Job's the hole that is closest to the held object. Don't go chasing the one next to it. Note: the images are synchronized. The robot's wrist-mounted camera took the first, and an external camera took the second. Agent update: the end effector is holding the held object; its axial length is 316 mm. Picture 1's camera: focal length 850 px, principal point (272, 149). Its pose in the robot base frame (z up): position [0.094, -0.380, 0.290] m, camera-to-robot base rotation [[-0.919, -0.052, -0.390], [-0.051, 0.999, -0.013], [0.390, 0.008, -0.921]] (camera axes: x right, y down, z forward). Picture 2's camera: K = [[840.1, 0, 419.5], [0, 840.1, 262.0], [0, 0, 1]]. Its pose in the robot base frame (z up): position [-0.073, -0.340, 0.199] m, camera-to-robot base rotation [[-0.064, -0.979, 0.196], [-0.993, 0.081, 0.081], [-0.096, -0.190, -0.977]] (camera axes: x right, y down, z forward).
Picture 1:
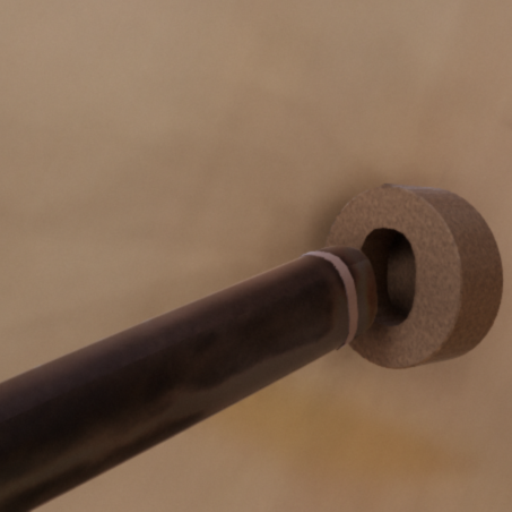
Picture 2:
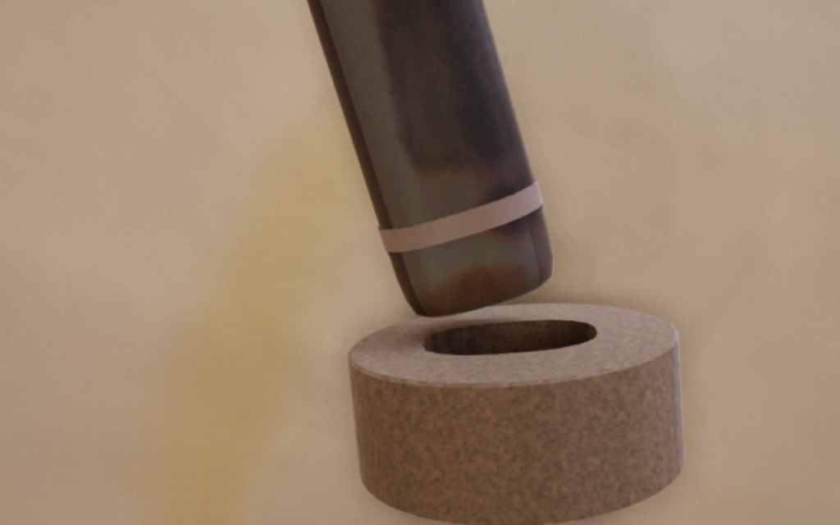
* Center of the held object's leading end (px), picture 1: (353, 286)
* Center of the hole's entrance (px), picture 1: (386, 276)
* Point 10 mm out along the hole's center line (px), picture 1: (366, 278)
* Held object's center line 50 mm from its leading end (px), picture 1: (255, 333)
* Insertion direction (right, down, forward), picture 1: [0.74, 0.05, 0.67]
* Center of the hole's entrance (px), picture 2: (509, 336)
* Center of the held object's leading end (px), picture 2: (484, 292)
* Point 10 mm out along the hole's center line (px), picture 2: (504, 284)
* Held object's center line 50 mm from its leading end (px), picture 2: (408, 44)
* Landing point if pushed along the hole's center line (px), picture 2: (487, 328)
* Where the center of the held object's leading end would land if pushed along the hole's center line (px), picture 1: (367, 284)

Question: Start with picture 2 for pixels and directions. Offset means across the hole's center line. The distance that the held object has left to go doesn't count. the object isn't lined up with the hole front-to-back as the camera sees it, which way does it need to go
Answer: forward, toward the camera

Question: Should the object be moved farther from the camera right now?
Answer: No

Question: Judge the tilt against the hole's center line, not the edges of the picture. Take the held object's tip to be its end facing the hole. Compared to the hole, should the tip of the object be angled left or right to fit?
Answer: Left.

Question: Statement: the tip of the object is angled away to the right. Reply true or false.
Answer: true

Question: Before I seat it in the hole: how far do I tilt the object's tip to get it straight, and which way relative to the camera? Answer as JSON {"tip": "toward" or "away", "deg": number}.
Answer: {"tip": "toward", "deg": 6.7}

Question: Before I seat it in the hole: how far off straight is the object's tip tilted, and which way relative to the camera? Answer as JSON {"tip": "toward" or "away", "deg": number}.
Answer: {"tip": "away", "deg": 6.7}

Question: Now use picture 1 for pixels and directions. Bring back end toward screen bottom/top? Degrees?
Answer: Toward screen top, 12.8°

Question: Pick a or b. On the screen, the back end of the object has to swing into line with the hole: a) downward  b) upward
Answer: b
